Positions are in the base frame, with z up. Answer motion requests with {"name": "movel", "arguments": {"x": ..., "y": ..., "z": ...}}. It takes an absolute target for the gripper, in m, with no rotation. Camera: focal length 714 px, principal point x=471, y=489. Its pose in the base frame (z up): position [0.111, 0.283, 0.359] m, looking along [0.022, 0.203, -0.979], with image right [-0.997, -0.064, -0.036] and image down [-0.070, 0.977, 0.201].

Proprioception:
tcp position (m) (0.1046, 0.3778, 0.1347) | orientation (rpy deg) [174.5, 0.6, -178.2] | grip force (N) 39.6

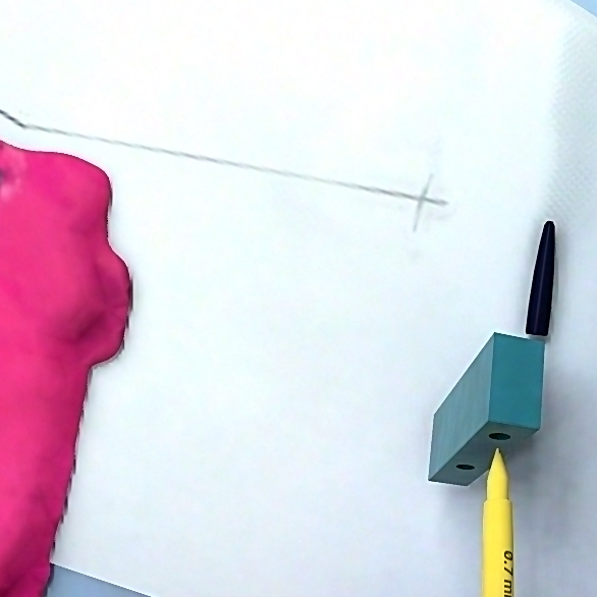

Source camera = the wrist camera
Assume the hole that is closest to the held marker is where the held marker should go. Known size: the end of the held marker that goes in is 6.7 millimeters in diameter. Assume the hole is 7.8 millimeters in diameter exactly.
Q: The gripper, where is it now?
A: (0.1046, 0.3778, 0.1347)
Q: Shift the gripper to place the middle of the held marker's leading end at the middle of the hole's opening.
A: {"name": "movel", "arguments": {"x": 0.1044, "y": 0.3730, "z": 0.1393}}
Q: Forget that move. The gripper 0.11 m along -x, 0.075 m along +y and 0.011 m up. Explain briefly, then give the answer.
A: Now at (0.1046, 0.3778, 0.1347)
Move by (-0.1100, 0.0750, 0.0110)
x: 0.1046 - 0.1100 = -0.0054
y: 0.3778 + 0.0750 = 0.4528
z: 0.1347 + 0.0110 = 0.1457
Answer: {"name": "movel", "arguments": {"x": -0.0054, "y": 0.4528, "z": 0.1457}}
